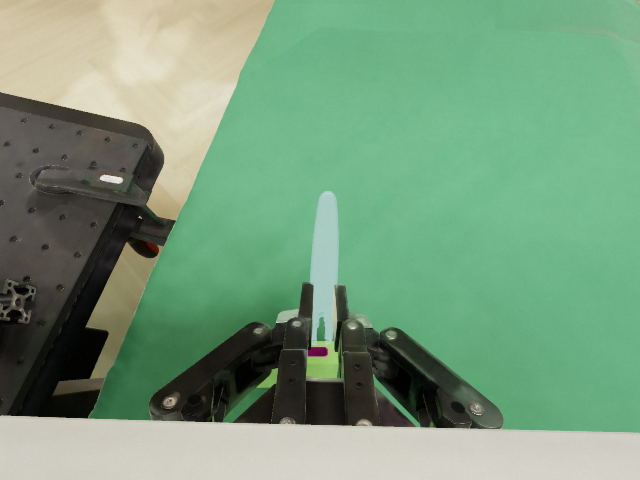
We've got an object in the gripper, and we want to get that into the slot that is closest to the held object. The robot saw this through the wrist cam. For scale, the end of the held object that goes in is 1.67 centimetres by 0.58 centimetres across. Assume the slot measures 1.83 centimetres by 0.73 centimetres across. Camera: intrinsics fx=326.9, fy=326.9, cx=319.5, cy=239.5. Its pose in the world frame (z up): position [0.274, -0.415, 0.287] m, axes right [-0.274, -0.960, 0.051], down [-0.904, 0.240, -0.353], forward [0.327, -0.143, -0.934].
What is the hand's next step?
Swing the object's back end 9° toward the viewer, pivoting on its leading end. Roll it 5° clockwise, as seen from its back end. Shift the object 4.0 mm to the left and 1.7 mm toward the viewer. Then slide it straight in.
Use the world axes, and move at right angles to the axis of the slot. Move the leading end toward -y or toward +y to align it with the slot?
+y
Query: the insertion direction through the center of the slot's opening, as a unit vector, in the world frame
[-0.47, 0.12, -0.88]
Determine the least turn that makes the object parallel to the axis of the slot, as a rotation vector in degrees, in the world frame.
[-3, -8, 0]
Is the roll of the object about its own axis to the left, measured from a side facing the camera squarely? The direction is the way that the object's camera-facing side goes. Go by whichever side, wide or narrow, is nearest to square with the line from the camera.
no
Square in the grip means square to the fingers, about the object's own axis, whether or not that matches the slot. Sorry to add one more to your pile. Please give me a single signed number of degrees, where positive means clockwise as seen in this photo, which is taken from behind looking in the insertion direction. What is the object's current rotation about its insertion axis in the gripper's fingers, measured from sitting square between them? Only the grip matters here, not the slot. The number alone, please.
-7
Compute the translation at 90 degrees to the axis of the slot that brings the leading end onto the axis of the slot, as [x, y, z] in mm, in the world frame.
[-0.1, 4.3, 0.6]
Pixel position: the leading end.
(320,341)
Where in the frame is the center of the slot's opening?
(314,351)
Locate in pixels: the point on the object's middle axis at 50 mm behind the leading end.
(323,286)
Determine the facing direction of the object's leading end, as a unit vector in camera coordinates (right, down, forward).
[-0.03, 0.85, 0.52]
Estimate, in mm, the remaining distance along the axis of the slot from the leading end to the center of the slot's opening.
11.1 mm
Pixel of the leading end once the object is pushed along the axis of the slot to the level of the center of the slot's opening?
(320,349)
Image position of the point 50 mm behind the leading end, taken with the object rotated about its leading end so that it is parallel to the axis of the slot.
(323,295)
